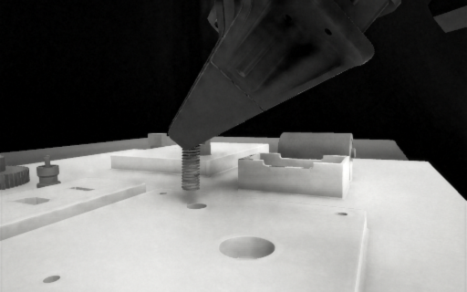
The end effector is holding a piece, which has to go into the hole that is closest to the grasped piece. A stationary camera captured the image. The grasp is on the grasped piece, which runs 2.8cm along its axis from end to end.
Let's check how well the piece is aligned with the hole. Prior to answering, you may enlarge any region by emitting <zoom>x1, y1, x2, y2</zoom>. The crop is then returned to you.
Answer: <zoom>150, 130, 250, 230</zoom>
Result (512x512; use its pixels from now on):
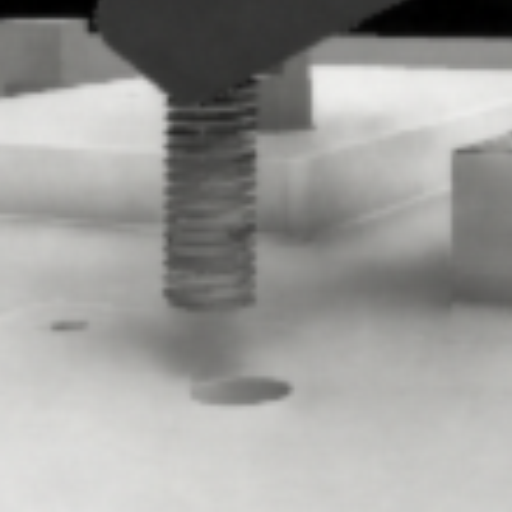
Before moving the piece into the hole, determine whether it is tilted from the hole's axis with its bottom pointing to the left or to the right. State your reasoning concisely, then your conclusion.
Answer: Bottom at (209, 300)
10 mm back along its center line: (210, 188)
If it were straight, that would be at (205, 187)
The difference has a component of 4.5 px to the right
At about 11.54 px/mm, that's 4.5 / 11.54 = 0.4 mm
Its top leans asin(0.4 / 10) = 2° that way, so its bottom points to the left
So: Left
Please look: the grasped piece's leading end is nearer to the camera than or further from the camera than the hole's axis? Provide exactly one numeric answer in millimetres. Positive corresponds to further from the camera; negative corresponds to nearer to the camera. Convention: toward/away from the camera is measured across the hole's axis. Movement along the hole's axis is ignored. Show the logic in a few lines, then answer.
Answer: Bottom at (209, 300), hole at (240, 389)
Gap along the axis ≈ 8.1 mm
Pushed straight in, it lands at (211, 389)
Its miss has a component of 2.0 px further from the camera
Scale that way ≈ 3.17 px/mm
Offset = 2.0 / 3.17 = 0.6 mm
So: 0.6
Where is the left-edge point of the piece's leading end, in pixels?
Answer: (161, 300)
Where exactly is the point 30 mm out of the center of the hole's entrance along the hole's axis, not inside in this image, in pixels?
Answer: (232, 51)
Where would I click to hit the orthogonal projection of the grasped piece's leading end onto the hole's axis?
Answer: (238, 300)
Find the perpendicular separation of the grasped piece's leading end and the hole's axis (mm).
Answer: 2.6 mm
